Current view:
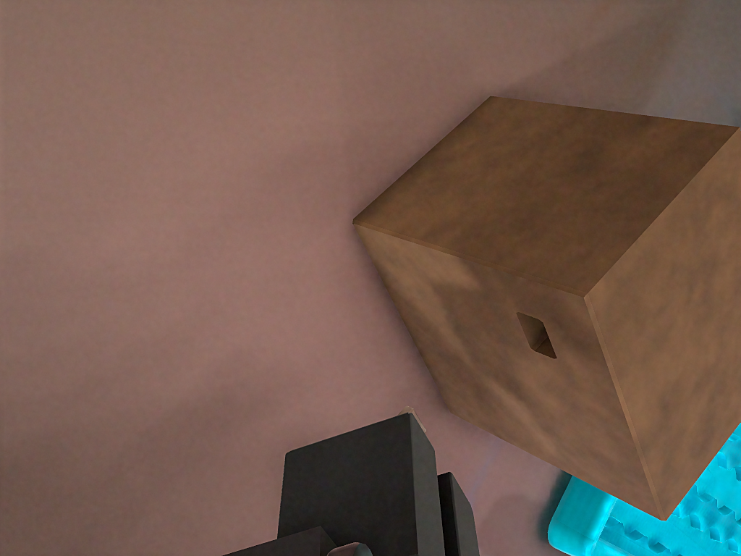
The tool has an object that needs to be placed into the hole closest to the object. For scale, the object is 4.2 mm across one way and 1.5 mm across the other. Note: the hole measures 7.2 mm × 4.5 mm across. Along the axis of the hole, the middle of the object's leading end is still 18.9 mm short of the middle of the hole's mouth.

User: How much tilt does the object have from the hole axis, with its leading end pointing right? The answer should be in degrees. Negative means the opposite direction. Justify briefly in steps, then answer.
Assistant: Leading end at [416, 417]
10 mm back along its center line: [361, 478]
If it were straight, that would be at [359, 478]
The difference has a component of 1.4 px right
At about 8.76 px/mm, that's 1.4 / 8.76 = 0.2 mm
Its back end leans asin(0.2 / 10) = 1° that way, so its leading end points left
Answer: -1
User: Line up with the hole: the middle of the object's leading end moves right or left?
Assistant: right
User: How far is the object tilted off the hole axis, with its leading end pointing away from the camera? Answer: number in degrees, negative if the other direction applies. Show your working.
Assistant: If it were straight, the object would be seen about 73° from end-on
It's seen about 72° from end-on
Its back end leans 73 - 72 = 1° closer to the camera, so its leading end points farther from the camera
Answer: 1
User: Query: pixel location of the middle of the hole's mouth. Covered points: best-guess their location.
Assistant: [536, 335]
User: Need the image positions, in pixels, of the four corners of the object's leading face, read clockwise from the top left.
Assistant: [405, 404], [414, 408], [427, 431], [419, 427]
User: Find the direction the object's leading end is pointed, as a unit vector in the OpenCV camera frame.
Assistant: [0.66, -0.64, 0.38]
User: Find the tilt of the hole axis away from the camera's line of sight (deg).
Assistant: 64°
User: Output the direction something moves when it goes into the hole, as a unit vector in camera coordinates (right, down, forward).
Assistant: [0.68, -0.64, 0.36]
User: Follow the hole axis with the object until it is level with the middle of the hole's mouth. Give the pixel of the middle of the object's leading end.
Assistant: [514, 314]
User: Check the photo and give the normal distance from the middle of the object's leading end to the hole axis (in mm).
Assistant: 3.8 mm
